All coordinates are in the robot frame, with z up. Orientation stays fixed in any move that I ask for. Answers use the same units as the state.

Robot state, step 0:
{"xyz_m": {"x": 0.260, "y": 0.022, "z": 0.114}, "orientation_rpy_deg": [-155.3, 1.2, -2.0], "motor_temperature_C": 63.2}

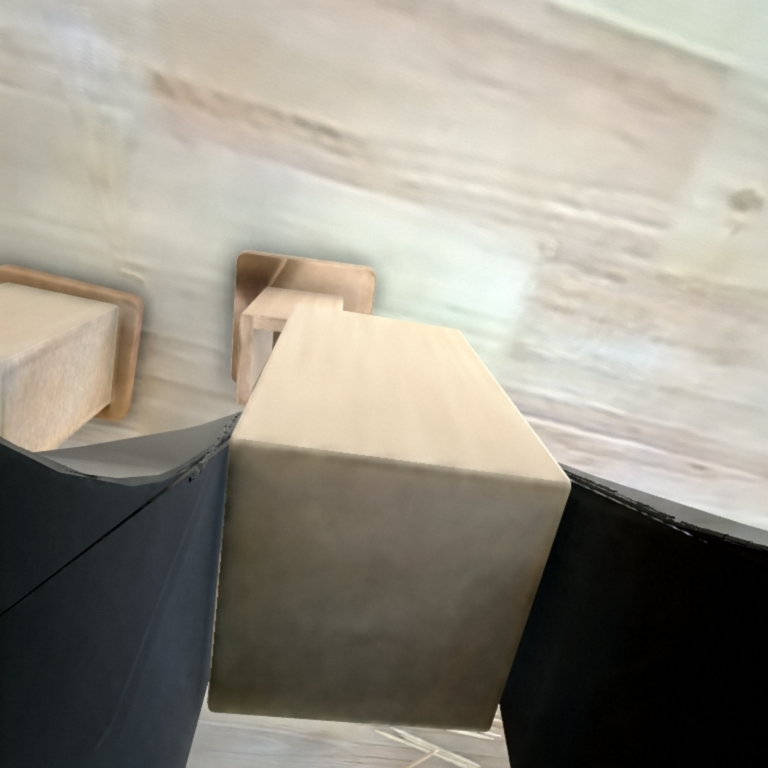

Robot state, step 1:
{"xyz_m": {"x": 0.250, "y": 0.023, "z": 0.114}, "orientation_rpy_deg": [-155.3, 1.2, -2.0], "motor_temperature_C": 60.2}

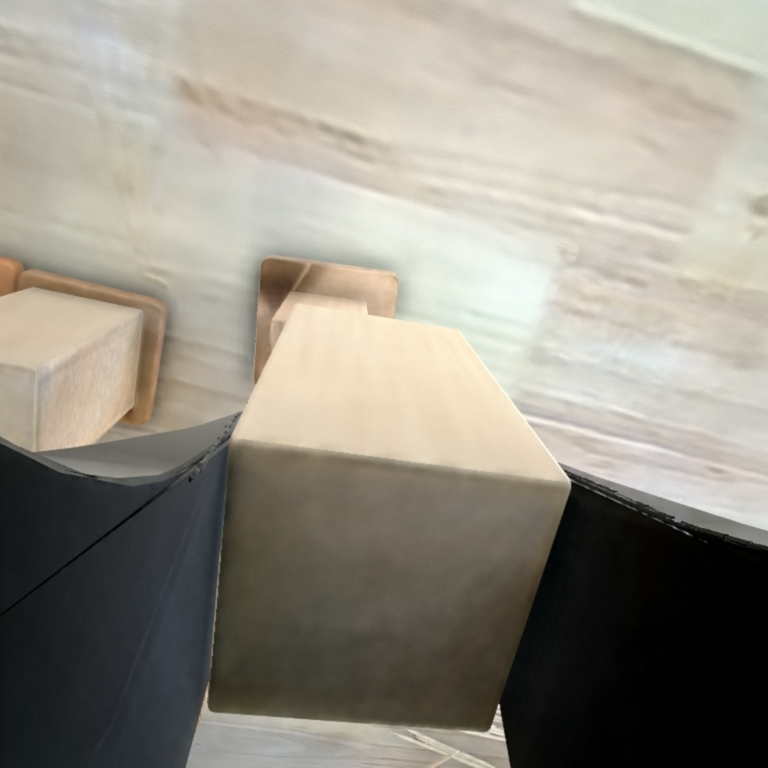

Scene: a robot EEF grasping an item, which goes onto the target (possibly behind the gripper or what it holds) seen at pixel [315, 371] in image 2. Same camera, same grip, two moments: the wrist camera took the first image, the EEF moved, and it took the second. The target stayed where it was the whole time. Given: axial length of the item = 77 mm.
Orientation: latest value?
[-155.3, 1.2, -2.0]
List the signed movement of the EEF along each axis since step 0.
{"x": -0.010, "y": 0.001, "z": 0.000}
